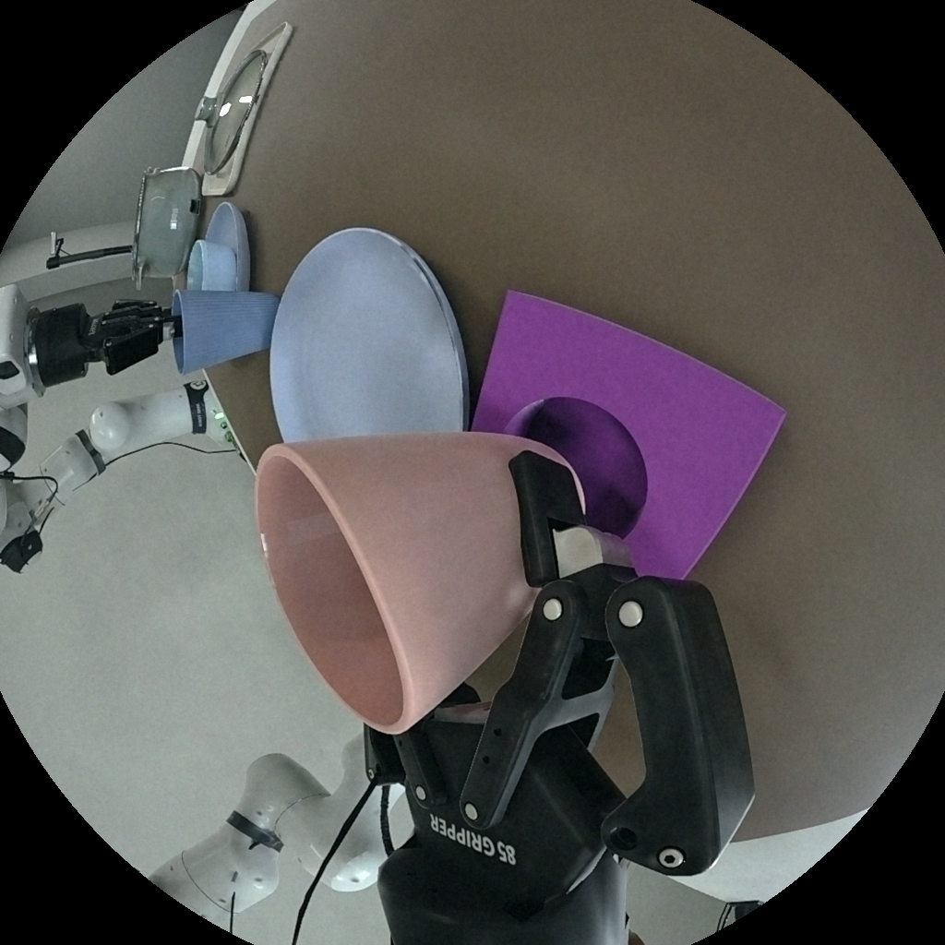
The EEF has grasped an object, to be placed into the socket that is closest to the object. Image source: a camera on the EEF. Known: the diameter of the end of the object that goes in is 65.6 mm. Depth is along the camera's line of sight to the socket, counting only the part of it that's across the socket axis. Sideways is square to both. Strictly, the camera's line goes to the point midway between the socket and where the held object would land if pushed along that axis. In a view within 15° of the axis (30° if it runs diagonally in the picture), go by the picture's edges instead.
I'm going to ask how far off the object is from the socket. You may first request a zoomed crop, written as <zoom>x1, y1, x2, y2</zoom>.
<zoom>230, 200, 750, 720</zoom>
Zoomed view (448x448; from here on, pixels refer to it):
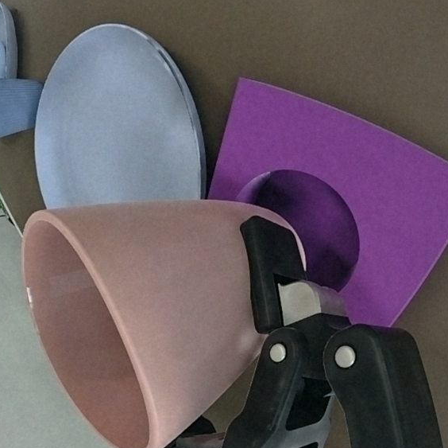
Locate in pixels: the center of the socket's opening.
(288, 241)
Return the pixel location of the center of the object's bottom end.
(258, 259)
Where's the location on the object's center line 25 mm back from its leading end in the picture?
(228, 273)
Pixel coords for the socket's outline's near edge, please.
(341, 196)
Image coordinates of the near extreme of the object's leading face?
(294, 228)
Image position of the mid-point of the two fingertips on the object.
(203, 256)
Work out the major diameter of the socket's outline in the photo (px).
142
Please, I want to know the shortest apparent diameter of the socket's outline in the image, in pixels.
124
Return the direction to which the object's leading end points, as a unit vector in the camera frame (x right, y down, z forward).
[0.65, -0.19, 0.74]
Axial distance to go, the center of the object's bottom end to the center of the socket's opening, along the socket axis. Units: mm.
4 mm
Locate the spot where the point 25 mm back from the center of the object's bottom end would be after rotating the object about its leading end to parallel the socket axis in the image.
(231, 279)
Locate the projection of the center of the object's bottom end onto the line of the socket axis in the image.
(285, 244)
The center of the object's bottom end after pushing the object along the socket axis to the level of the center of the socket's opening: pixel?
(261, 256)
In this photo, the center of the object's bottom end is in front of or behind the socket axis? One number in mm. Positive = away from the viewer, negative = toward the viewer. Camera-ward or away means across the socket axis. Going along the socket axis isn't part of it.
+18
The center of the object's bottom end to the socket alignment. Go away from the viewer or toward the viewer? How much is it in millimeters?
18 mm toward
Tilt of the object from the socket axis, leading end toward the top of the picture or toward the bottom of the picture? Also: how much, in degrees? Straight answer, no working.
7 deg down
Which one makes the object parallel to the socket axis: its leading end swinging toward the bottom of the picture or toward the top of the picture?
up
